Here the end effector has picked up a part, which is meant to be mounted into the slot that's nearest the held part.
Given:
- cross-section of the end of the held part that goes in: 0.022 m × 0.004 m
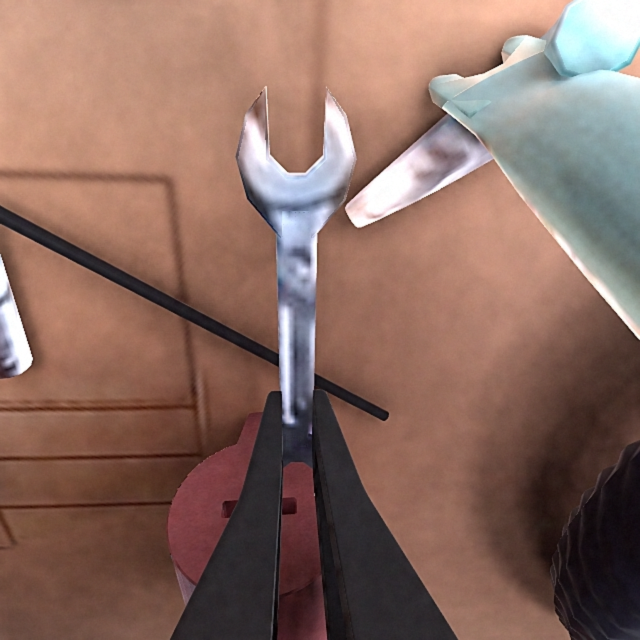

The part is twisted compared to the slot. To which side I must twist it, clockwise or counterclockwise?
Counterclockwise
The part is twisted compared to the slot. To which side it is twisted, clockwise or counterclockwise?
Clockwise
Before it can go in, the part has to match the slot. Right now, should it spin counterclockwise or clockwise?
counterclockwise
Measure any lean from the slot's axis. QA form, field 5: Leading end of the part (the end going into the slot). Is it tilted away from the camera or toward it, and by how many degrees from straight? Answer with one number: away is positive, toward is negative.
-2.5°
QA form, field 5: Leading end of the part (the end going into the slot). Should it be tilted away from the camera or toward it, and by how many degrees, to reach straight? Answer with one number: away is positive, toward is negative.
2.5°
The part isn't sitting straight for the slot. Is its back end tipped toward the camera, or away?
Away
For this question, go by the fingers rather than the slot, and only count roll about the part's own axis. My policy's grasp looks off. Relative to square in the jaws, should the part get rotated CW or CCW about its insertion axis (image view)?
CCW
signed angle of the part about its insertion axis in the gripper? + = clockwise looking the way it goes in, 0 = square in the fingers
+2.8°
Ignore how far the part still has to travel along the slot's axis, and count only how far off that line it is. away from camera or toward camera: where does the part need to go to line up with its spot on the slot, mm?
away from camera, 4 mm
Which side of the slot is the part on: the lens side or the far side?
the lens side
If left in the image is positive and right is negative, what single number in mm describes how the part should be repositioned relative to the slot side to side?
+12 mm
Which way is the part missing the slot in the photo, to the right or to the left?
It's missing it to the right.
